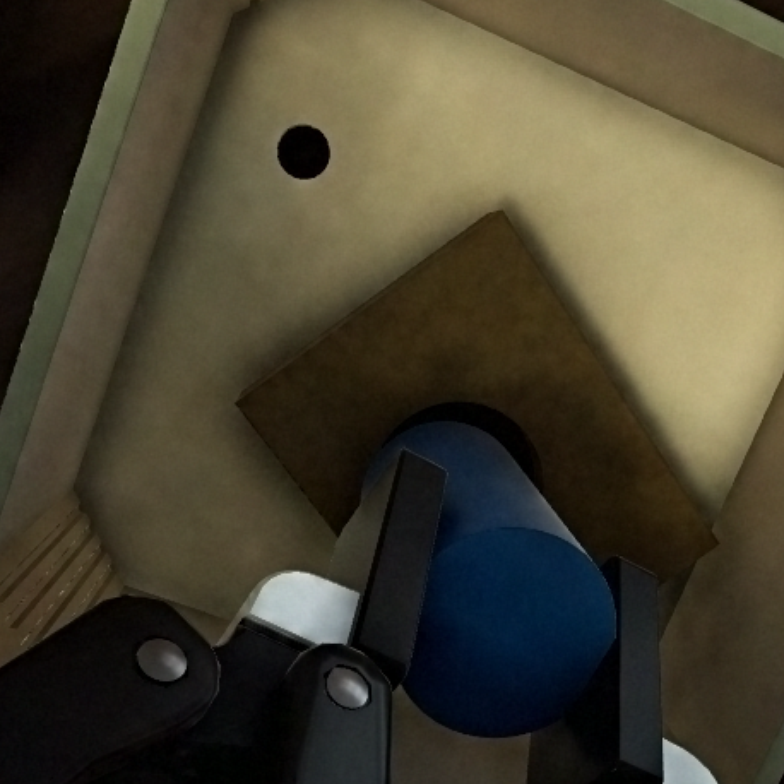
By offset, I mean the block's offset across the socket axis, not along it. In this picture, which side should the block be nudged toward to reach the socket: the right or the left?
It should be nudged toward the right.
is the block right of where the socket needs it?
no
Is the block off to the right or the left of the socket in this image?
The left
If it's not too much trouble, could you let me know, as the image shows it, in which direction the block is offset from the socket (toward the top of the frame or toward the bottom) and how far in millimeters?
Toward the bottom of the frame, 1.3 mm
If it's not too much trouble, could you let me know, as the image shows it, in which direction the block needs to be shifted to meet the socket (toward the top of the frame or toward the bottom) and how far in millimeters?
Toward the top of the frame, 1.3 mm
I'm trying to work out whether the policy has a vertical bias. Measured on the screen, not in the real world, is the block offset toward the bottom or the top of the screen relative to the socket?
Bottom
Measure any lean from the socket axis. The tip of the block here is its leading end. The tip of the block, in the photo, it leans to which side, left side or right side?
left
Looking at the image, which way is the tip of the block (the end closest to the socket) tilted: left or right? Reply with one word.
left
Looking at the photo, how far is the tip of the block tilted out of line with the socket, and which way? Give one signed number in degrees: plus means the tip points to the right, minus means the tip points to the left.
-2°
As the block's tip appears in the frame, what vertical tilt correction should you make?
Tip tilted down
